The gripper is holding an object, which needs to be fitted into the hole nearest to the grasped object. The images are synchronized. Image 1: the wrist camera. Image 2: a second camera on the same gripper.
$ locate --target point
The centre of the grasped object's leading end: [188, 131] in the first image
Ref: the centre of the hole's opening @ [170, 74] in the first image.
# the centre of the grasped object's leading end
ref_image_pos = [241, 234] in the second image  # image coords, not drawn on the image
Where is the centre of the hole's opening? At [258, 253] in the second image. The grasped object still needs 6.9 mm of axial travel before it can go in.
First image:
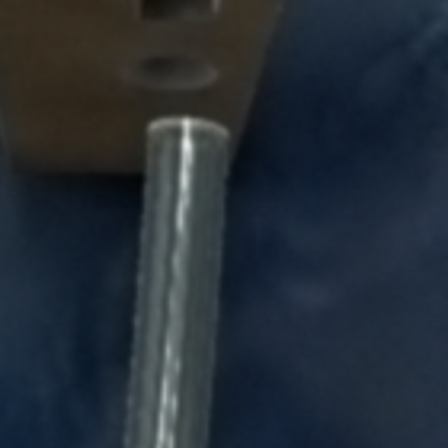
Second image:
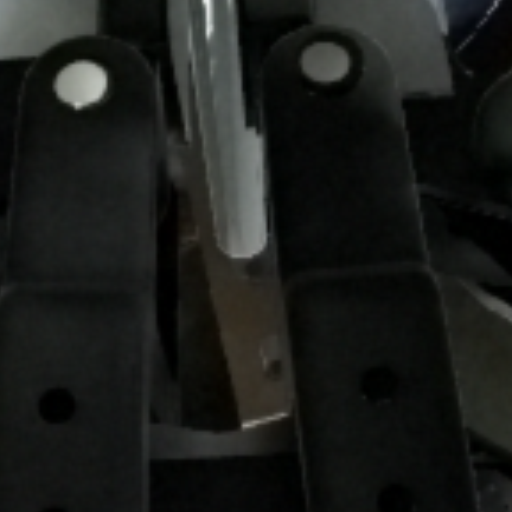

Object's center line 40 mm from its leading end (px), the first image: [166, 442]
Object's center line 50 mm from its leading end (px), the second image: [230, 116]

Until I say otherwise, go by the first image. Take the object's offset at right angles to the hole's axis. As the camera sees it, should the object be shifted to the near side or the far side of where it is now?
the near side

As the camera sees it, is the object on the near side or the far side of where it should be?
the far side
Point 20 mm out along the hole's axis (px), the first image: [173, 225]
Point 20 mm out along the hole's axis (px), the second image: [247, 215]
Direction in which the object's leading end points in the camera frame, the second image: [-0.06, 0.45, 0.89]
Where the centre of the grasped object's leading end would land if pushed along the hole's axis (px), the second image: [245, 246]

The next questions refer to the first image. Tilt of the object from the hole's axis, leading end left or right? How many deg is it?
Right, 4°

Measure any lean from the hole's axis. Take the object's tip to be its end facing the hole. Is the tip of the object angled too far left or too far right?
Too far right
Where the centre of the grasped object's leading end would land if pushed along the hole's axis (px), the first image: [187, 80]
